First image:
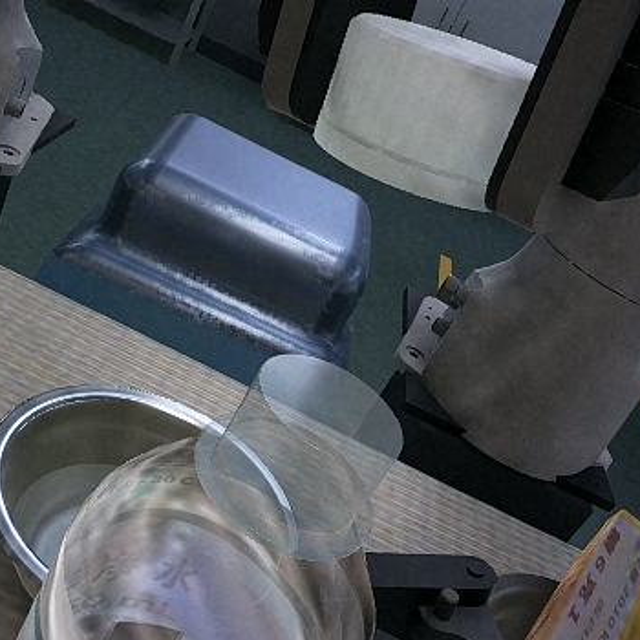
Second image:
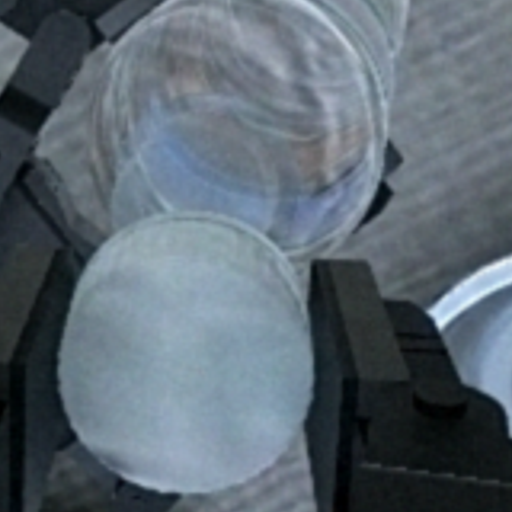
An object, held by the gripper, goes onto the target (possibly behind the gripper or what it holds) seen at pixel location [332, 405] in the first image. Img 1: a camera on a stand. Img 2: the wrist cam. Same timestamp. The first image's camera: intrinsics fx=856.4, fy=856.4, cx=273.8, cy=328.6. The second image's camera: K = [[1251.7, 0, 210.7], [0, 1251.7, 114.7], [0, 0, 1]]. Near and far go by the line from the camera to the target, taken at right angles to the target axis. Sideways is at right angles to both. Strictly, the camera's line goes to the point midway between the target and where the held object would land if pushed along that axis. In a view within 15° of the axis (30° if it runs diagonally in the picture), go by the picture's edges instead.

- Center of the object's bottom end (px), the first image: (419, 166)
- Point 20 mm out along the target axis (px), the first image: (395, 301)
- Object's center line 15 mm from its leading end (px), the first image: (460, 58)
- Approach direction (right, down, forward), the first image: [-0.42, 0.78, 0.46]
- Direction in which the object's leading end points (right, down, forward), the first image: [-0.28, 0.85, 0.44]
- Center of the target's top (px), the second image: (187, 216)
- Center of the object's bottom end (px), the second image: (189, 325)
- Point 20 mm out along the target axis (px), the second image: (160, 263)
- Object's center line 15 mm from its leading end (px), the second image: (184, 374)
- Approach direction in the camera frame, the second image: [0.18, -0.26, 0.95]
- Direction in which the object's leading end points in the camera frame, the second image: [0.02, -0.21, 0.98]
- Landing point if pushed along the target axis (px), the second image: (235, 224)
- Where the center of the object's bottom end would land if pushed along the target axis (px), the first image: (300, 372)

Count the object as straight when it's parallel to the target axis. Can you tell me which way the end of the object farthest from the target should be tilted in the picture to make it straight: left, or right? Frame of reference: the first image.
Right

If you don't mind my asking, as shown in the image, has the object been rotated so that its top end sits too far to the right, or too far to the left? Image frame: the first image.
Its top end sits 9.3° too far to the left.

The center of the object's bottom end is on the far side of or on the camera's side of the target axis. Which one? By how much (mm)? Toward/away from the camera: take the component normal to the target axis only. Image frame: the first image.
Far side, 4 mm

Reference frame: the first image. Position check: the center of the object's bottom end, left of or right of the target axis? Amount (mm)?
Left, 7 mm

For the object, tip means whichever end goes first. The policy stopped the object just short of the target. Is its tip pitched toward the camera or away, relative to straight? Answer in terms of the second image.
Its tip is pitched away from the camera.

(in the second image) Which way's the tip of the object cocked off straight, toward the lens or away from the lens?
Away
